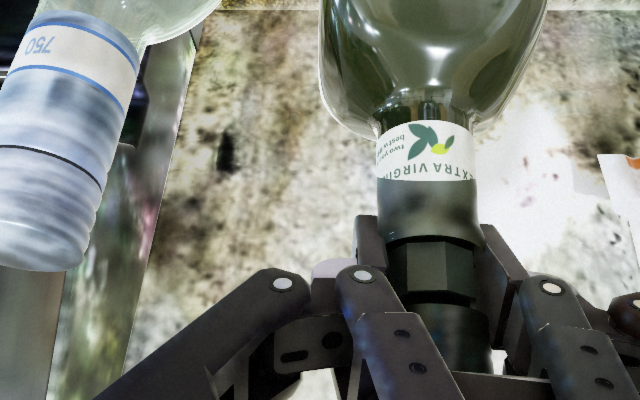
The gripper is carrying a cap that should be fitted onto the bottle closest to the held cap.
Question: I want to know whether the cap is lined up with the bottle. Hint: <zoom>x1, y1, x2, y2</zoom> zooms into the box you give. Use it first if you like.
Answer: <zoom>340, 200, 540, 400</zoom>
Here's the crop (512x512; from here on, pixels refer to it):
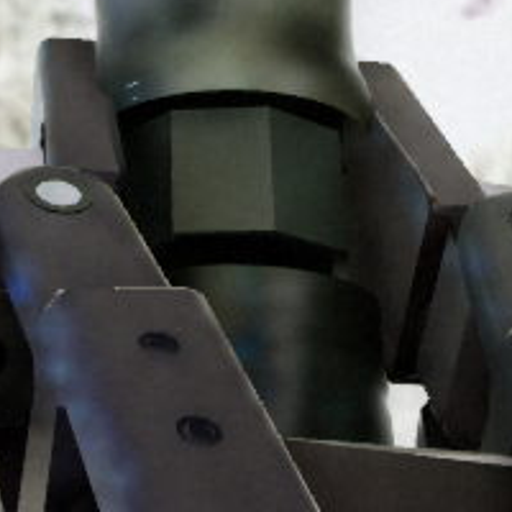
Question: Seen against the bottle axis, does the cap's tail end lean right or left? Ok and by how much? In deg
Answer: 0°
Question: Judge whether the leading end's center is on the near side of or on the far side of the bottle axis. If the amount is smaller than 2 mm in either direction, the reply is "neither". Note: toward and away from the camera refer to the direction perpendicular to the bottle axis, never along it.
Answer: far side
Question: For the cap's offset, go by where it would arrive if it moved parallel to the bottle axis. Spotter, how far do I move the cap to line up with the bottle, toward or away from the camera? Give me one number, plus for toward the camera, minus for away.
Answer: +3.1 mm
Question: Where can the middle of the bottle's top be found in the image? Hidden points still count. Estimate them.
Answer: (230, 269)
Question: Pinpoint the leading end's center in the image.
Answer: (230, 309)
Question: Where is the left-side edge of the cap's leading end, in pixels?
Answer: (84, 309)
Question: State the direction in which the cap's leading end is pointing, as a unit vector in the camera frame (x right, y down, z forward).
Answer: [0.06, -0.88, 0.48]
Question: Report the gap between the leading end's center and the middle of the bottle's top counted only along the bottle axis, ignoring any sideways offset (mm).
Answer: 3.4
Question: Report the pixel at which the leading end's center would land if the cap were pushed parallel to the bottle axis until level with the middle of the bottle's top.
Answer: (229, 278)
